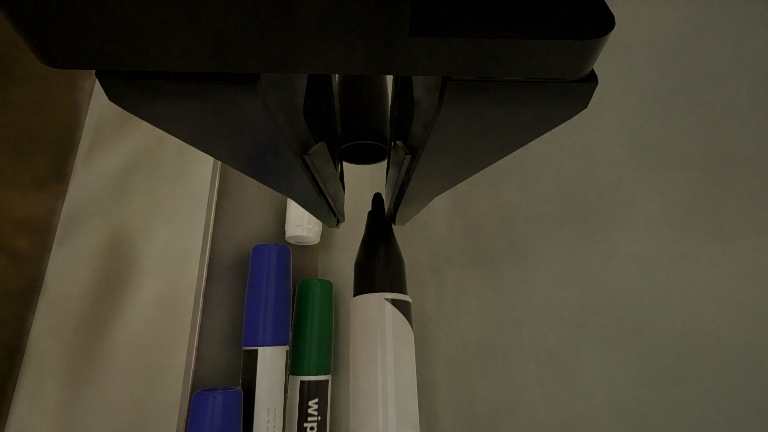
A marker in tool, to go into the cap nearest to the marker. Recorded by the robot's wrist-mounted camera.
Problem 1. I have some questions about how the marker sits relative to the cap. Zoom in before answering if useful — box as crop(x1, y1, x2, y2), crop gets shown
crop(290, 100, 480, 290)
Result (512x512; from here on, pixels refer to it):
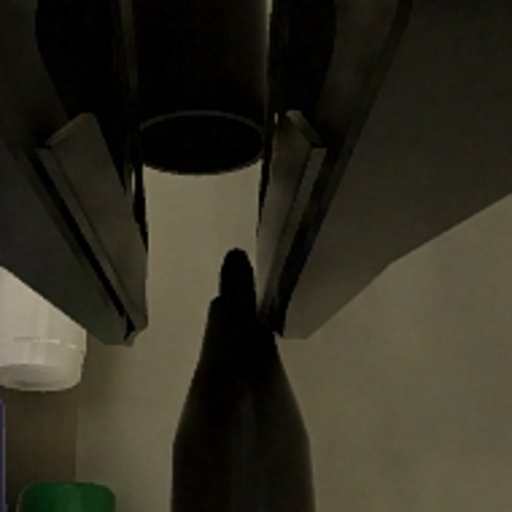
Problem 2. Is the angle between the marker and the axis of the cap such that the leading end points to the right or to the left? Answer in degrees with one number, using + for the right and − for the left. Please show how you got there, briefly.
Leading end at x=236, y=247
20 mm back along its center line: x=240, y=407
If it were straight, that would be at x=239, y=413
The difference has a component of 1.4 px to the right
At about 9.0 px/mm, that's 1.4 / 9.0 = 0.2 mm
Its rear end leans asin(0.2 / 20) = 1° that way, so its leading end points to the left
Answer: -1
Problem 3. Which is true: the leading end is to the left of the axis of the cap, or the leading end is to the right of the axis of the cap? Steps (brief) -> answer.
Leading end at x=236, y=247, cap at x=199, y=144
Gap along the axis ≈ 11.9 mm
Pushed straight in, it lands at x=234, y=155
Its miss has a component of 35.3 px to the right
Scale that way ≈ 8.33 px/mm
Offset = 35.3 / 8.33 = 4.2 mm
Answer: Right
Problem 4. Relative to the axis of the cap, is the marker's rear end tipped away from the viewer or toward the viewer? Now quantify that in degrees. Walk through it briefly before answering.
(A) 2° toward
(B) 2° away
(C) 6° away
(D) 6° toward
If it were straight, the marker would be seen about 68° from end-on
It's seen about 62° from end-on
Its rear end leans 68 - 62 = 6° toward the viewer, so its leading end points away from the viewer
Answer: D
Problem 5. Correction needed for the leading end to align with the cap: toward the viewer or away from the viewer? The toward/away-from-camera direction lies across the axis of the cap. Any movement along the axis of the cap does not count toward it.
Toward
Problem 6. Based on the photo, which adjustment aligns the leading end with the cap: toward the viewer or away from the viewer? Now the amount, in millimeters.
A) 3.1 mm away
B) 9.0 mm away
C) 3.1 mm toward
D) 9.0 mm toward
C
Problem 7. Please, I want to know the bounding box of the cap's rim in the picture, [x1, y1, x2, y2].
[135, 113, 262, 172]
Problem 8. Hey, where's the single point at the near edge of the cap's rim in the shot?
x=197, y=112
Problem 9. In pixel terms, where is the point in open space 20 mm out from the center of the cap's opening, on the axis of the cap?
x=200, y=303
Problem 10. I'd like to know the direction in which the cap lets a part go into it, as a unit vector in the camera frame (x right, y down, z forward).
[-0.02, -0.95, 0.31]
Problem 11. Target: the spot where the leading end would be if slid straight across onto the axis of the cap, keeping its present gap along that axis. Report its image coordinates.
x=199, y=237
